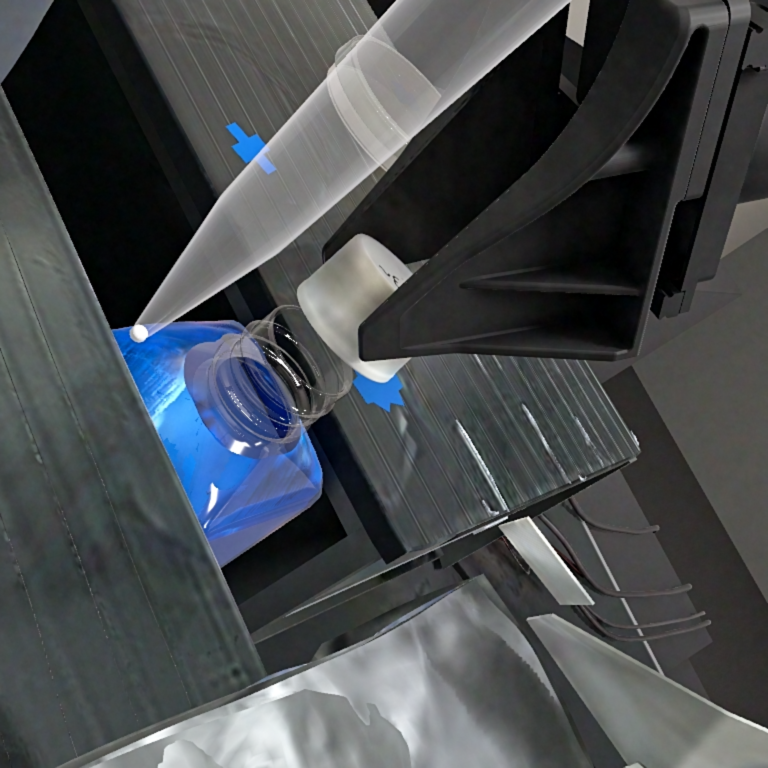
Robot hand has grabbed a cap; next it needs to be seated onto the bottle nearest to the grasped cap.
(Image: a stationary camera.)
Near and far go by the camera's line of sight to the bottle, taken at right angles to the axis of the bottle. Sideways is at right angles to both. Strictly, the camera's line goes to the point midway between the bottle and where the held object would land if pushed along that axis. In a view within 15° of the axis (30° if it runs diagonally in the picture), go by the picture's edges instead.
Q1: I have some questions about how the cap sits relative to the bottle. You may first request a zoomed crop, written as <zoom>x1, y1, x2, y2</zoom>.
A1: <zoom>170, 240, 420, 490</zoom>
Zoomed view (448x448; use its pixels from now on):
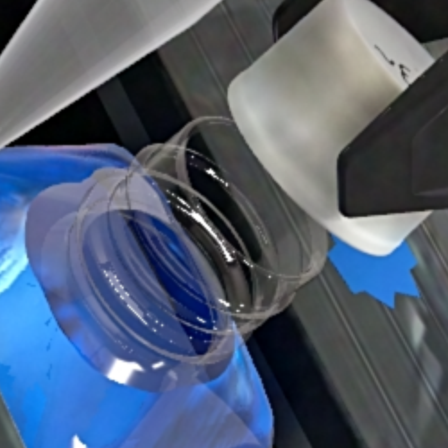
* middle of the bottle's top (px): (257, 196)
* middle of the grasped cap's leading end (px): (311, 167)
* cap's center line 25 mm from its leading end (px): (414, 71)
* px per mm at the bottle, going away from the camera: 3.2
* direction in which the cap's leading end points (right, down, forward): [-0.71, 0.64, 0.30]
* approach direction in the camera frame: [-0.69, 0.51, 0.51]
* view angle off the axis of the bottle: 57°
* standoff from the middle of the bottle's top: 5.1 mm
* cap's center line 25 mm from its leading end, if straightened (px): (411, 86)
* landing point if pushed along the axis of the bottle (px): (292, 183)
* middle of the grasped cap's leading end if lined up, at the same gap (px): (276, 180)

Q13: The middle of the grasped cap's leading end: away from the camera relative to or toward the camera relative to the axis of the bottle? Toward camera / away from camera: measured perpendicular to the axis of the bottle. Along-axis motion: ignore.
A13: away

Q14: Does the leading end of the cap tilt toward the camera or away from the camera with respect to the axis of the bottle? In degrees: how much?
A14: toward, 14°

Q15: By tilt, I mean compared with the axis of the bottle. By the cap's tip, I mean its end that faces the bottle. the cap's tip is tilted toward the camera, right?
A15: yes

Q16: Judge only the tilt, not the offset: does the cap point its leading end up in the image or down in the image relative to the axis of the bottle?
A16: down

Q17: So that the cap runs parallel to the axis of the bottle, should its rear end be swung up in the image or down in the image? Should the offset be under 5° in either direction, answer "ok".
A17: ok
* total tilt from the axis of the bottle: 14°
